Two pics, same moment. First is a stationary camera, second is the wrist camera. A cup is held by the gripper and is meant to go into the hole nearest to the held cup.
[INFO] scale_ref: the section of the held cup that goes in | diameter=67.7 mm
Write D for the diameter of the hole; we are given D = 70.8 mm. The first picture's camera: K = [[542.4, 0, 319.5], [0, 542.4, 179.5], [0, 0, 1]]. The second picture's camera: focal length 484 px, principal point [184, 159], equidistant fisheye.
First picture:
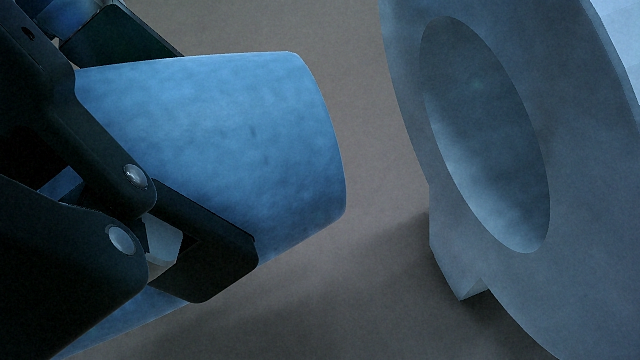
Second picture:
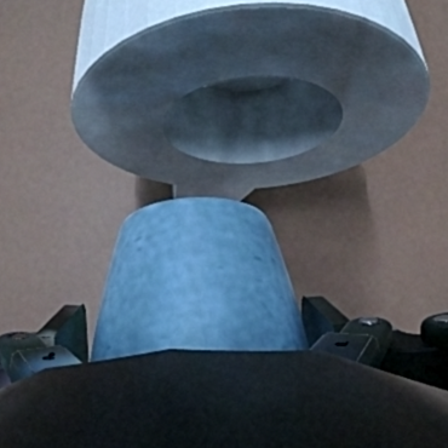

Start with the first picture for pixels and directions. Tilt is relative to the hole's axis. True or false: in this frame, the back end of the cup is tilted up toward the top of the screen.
True

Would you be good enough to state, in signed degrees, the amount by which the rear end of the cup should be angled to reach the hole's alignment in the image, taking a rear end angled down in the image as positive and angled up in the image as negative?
+4°

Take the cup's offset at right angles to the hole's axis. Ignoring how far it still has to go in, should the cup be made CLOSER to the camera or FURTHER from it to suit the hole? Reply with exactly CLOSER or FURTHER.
CLOSER

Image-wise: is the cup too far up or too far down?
Too far up

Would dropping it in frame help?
Yes

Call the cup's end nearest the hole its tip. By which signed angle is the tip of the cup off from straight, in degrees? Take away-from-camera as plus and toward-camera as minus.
+6°
